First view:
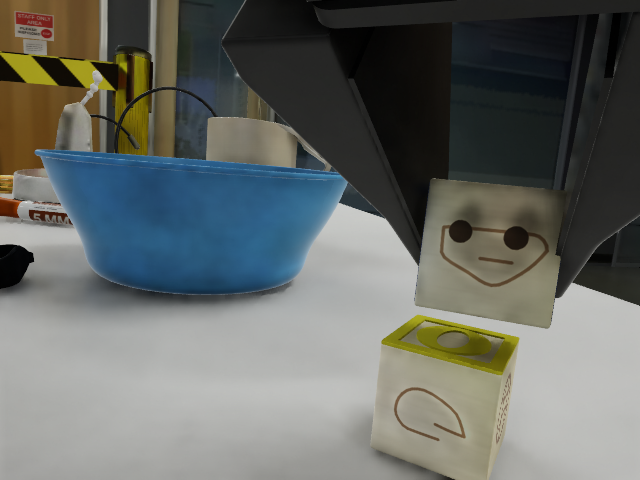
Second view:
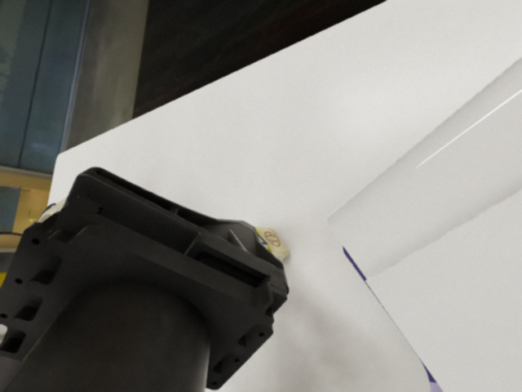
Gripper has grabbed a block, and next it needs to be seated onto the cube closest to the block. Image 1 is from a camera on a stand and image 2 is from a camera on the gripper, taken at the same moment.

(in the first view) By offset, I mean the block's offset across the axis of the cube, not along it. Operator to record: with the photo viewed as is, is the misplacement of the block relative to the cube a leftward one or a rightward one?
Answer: Rightward
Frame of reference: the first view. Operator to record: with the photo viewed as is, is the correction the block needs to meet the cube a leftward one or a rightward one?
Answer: Leftward
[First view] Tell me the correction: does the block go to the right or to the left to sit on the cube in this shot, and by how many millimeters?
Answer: To the left, 5.4 millimeters
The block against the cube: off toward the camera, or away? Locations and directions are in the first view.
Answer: toward the camera
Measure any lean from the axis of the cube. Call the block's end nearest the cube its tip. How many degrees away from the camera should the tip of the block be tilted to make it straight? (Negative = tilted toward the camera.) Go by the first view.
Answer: 3.7°
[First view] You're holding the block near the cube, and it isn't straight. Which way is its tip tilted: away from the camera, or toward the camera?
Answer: toward
